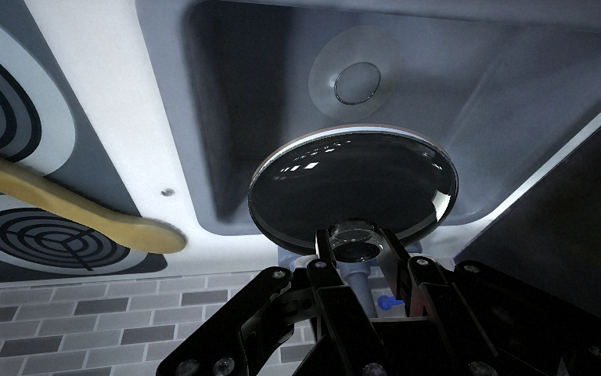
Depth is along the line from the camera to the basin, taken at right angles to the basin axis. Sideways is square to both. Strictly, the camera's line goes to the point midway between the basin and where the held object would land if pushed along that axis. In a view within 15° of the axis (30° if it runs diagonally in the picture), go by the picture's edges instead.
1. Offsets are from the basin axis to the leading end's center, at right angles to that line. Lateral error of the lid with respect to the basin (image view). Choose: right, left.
Left
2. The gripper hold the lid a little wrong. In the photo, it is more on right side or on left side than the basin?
Left side
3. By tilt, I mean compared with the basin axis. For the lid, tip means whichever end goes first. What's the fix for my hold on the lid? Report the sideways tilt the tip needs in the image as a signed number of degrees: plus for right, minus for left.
-7°
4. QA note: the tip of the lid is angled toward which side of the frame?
Right
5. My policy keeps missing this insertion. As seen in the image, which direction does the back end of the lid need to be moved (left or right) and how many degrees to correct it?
Right, 7 degrees
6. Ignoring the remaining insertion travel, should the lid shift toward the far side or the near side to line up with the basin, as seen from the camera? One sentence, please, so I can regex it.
It should shift toward the near side.
